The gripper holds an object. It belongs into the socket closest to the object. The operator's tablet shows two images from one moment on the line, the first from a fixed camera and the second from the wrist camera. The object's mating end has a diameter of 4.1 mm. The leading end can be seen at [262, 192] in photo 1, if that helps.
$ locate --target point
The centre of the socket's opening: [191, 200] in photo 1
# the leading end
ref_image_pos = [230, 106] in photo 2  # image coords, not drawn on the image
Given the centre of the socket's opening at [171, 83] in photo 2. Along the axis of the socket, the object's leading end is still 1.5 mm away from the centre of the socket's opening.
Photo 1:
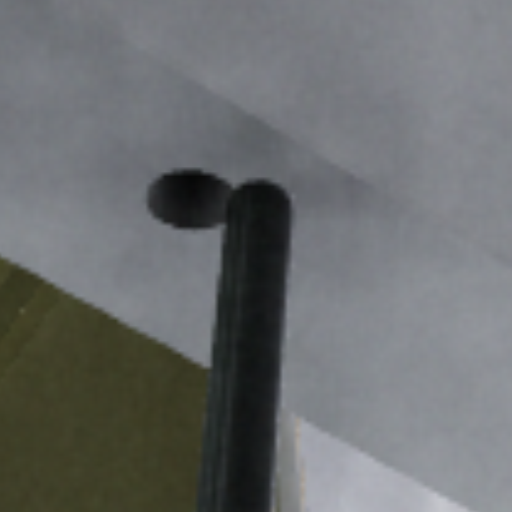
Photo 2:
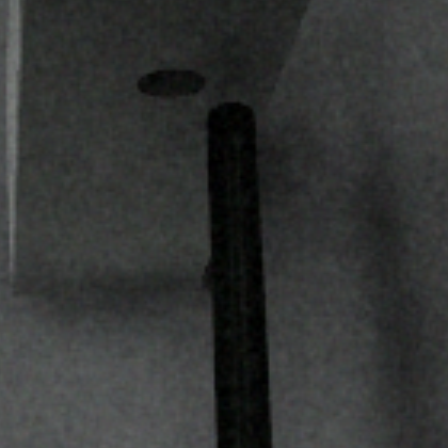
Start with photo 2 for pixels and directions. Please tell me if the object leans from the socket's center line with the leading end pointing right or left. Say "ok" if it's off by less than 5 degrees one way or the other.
ok
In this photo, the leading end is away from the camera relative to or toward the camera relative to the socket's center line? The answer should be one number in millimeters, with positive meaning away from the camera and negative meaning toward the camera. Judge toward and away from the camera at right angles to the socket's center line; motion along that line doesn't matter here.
+2.1
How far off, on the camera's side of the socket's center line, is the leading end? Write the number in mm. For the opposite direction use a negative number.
-2.1
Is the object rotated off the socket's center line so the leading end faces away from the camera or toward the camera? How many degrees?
1 degree away
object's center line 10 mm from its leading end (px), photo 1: [249, 333]
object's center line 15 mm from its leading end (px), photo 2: [237, 269]
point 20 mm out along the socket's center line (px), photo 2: [181, 305]
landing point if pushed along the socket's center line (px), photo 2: [230, 91]
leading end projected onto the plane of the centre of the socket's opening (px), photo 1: [263, 172]
